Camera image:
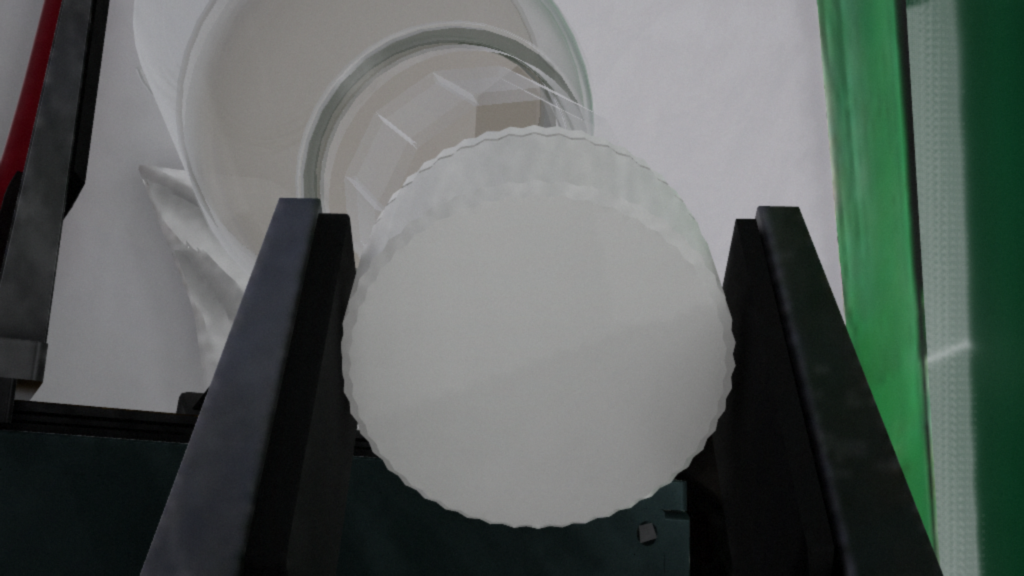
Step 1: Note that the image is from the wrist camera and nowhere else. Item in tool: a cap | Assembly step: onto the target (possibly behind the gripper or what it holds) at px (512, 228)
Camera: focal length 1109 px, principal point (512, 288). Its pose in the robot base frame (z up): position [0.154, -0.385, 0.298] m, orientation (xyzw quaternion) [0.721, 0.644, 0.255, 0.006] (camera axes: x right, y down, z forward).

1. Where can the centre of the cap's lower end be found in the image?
(535, 291)

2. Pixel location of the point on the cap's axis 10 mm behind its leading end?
(536, 332)

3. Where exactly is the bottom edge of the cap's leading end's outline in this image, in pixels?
(533, 437)

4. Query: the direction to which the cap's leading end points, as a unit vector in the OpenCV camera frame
[0.01, -0.42, 0.91]

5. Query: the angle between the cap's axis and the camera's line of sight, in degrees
25.0

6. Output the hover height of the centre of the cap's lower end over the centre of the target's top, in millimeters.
7.8

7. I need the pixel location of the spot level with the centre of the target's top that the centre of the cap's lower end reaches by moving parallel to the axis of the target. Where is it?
(509, 268)

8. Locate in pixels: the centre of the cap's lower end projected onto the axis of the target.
(537, 249)

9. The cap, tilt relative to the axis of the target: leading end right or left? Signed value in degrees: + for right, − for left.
21.4

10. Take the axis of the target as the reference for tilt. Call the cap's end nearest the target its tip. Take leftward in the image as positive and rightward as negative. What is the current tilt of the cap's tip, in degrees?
-21.4°

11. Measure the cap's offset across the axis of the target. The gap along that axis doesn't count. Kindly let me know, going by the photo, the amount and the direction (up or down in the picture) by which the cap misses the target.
Down, 4.8 mm

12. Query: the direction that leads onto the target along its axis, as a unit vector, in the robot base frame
[0.00, 0.00, -1.00]

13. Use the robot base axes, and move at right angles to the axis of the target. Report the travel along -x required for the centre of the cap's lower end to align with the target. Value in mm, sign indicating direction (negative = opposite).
4.8

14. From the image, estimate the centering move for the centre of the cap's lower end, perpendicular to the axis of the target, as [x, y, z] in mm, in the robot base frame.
[-4.8, 0.5, 0.0]

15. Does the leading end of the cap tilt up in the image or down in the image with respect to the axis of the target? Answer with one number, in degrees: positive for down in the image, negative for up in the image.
-3.6

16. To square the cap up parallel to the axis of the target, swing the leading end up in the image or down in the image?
down

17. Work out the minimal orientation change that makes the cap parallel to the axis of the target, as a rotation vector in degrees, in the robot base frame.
[-22, -3, 0]
